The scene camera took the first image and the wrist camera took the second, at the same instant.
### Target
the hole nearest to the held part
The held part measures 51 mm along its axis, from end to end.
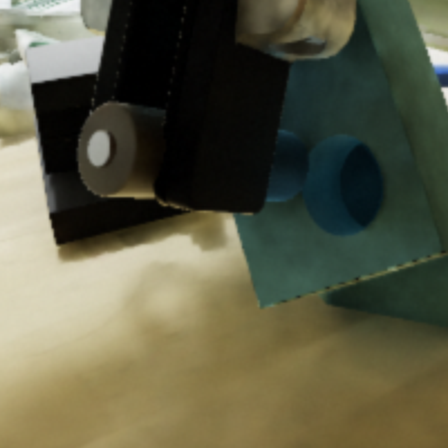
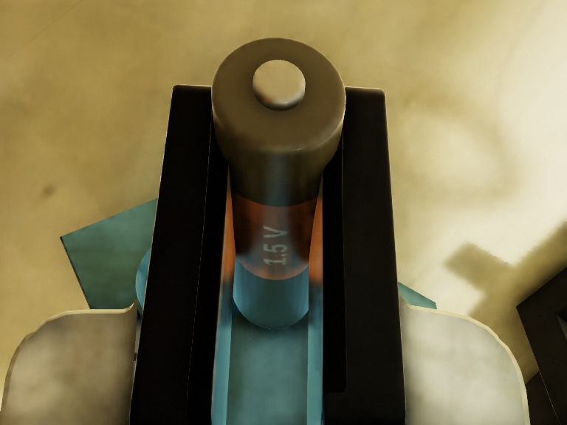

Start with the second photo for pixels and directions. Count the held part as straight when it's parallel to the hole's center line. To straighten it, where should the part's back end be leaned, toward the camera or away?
It should be leaned away from the camera.

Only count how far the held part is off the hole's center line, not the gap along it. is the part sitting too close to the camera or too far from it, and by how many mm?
too close to the camera, 2.7 mm

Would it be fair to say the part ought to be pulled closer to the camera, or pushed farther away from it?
pushed

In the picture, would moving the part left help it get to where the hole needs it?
Yes
